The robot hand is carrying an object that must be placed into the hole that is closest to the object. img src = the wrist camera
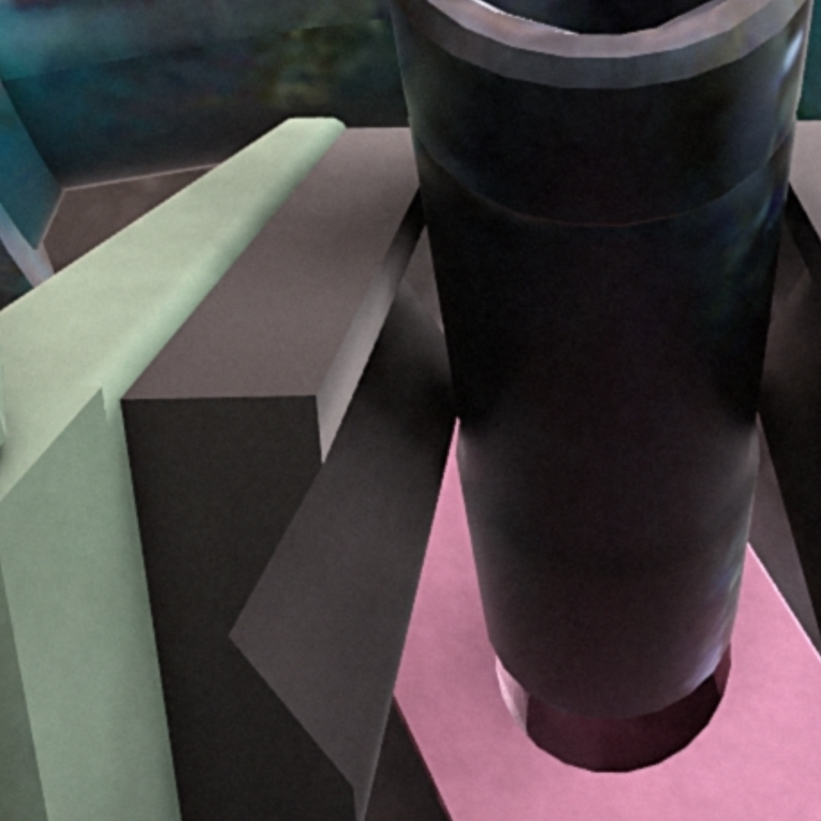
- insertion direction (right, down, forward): [0.03, 0.49, 0.87]

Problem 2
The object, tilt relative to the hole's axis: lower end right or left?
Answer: left
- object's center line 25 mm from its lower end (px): (608, 458)
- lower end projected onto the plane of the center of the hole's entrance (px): (617, 648)

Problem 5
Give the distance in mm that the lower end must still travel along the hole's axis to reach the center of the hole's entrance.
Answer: Unclear when looking along the axis: about 11 to 26 mm. A look from the side would settle it.
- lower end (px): (610, 603)

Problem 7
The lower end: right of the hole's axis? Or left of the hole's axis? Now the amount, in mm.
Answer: 0.4 mm right

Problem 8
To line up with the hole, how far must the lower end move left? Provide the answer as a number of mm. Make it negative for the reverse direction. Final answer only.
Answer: 0.4

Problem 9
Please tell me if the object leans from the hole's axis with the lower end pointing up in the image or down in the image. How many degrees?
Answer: 10° down
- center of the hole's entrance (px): (613, 649)
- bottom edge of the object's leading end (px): (609, 726)
